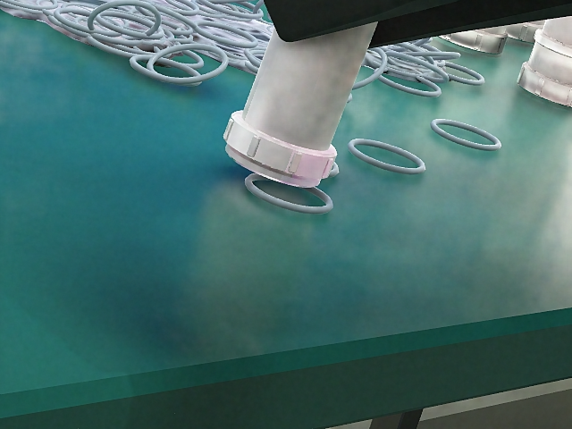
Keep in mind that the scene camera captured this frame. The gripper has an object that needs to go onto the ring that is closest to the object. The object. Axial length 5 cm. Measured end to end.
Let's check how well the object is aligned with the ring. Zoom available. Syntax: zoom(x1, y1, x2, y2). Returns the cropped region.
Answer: zoom(170, 30, 410, 270)
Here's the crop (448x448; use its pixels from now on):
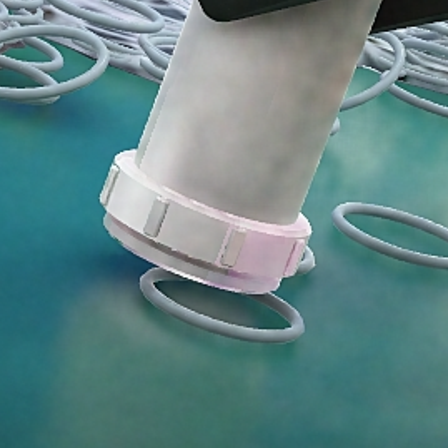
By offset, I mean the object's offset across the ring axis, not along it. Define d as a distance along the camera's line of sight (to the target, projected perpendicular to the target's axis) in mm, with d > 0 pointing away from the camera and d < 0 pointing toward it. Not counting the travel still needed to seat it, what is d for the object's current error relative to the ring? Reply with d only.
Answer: 5
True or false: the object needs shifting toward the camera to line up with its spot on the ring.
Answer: True
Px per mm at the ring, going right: 7.1
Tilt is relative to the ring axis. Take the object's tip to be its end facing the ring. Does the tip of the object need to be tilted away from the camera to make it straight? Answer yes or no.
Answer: yes
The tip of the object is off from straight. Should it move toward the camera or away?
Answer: away
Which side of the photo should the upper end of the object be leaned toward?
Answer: The left.
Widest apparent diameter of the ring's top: 172 px
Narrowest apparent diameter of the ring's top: 49 px
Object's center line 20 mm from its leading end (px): [238, 127]
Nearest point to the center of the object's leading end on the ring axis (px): [229, 281]
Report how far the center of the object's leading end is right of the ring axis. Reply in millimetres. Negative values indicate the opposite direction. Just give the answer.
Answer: -6
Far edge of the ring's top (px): [230, 275]
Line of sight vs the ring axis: 73°
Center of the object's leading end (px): [189, 257]
